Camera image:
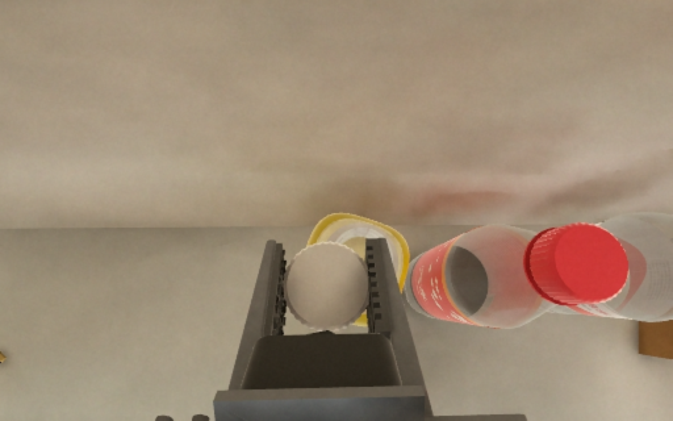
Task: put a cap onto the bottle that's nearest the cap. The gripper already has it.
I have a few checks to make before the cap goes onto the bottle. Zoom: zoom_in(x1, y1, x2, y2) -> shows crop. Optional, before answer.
zoom_in(240, 150, 470, 380)
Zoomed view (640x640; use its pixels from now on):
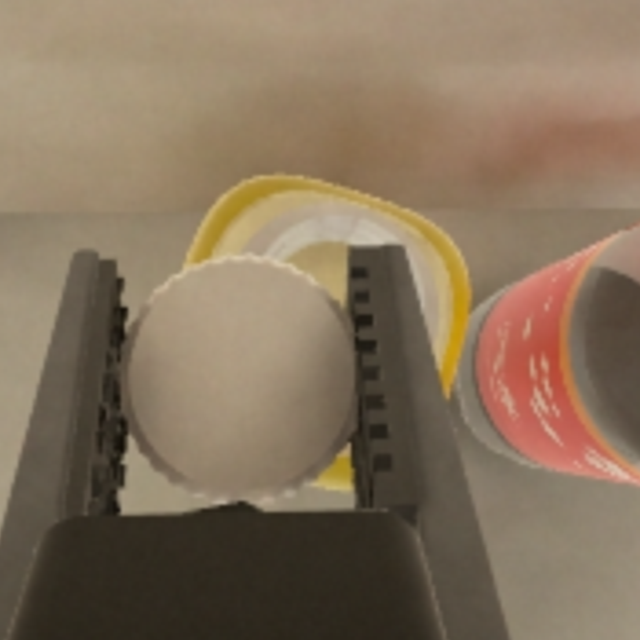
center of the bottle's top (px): [338, 299]
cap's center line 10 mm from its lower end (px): [242, 378]
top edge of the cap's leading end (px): [243, 276]
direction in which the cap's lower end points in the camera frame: [-0.01, 0.31, 0.95]
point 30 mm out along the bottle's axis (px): [360, 273]

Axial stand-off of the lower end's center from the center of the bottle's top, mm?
Can't tell exactly from nearly end-on: roughly 7 to 25 mm. A look from the side would settle it.
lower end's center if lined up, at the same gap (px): [345, 291]
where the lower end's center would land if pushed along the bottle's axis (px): [242, 390]

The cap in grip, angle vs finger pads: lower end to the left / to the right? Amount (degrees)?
left, 0.5°

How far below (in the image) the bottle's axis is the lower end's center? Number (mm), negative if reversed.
12.9

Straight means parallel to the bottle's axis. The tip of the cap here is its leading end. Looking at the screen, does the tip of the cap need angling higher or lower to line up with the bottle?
Higher
